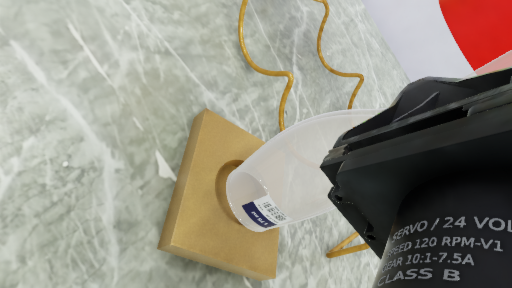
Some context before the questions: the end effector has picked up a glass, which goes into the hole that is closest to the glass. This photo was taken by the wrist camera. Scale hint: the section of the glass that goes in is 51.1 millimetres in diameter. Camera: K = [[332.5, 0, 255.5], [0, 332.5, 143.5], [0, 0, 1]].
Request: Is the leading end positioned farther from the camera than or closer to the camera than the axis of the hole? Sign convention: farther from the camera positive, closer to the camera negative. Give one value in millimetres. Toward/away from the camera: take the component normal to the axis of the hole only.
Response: -10.4

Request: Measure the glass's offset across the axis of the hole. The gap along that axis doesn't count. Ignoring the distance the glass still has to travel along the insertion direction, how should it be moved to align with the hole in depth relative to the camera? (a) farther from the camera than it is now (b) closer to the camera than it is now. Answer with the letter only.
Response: a

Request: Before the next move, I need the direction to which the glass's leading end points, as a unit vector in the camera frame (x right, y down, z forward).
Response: [-0.72, 0.47, 0.51]

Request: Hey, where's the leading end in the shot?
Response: (250, 199)

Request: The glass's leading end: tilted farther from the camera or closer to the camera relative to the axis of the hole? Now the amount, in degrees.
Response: 11° closer

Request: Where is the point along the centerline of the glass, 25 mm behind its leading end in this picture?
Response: (275, 185)

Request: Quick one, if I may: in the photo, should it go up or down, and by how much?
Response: Up, 7.4 mm

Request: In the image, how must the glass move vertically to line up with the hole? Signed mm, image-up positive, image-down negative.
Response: +7.4 mm

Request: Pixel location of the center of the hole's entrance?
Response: (243, 191)

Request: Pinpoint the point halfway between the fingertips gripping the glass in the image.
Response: (441, 91)

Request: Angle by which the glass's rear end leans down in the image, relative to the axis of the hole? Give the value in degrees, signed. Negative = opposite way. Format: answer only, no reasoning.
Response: -5

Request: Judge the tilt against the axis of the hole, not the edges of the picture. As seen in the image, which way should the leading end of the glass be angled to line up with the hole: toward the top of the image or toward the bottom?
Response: top

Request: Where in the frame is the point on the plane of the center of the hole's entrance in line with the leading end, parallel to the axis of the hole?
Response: (237, 204)

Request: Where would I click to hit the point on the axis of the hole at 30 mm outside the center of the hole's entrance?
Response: (268, 180)

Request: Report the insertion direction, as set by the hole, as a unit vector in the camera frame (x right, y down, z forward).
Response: [-0.64, 0.37, 0.68]

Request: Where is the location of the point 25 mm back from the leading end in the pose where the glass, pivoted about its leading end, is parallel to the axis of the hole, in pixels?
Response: (273, 190)
